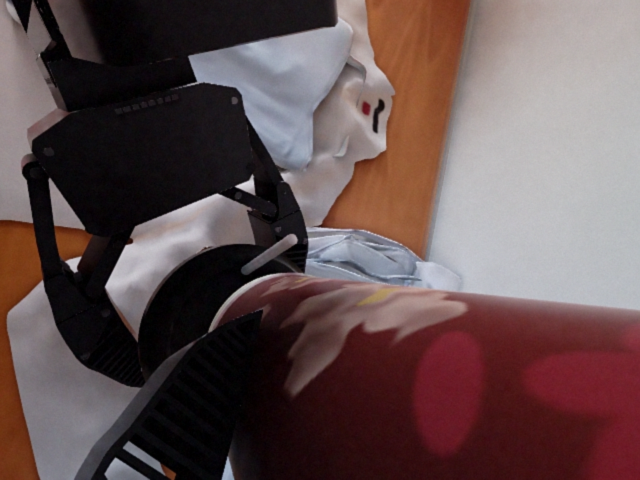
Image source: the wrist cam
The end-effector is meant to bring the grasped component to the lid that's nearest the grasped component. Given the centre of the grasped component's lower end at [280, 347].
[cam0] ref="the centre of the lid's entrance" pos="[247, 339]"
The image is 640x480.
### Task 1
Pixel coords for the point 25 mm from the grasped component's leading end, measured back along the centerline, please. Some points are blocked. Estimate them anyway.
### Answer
[303, 366]

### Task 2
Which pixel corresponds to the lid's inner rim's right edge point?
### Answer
[311, 331]

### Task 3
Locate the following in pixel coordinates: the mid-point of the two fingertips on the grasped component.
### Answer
[347, 316]

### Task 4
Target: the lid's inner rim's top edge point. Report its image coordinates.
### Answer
[247, 265]

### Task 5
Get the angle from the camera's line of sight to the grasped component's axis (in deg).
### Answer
26

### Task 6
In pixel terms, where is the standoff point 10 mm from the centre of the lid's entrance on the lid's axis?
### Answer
[254, 344]

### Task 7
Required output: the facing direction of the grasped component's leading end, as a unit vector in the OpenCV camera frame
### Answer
[-0.44, -0.02, 0.90]

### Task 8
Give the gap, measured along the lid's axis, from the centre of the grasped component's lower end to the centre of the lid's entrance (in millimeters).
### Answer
24

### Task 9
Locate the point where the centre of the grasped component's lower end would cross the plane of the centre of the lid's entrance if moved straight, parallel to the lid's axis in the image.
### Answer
[259, 335]

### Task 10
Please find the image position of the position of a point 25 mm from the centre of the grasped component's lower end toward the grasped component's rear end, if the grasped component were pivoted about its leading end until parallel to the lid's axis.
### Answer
[308, 363]

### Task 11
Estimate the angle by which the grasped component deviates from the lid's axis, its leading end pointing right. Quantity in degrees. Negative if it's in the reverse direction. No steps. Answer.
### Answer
5

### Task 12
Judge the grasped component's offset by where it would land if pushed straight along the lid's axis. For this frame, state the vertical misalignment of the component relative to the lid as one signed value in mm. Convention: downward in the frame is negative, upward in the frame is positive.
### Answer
+1 mm

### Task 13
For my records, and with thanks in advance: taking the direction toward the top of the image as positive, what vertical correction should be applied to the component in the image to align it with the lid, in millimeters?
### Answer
-1 mm

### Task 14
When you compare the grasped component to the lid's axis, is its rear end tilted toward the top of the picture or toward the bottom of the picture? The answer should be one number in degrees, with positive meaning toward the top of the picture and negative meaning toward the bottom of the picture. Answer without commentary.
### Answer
-1

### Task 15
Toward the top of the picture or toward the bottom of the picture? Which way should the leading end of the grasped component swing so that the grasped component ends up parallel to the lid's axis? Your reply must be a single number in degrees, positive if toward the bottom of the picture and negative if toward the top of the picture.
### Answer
1

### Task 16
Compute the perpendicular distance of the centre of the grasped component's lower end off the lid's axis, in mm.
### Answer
6
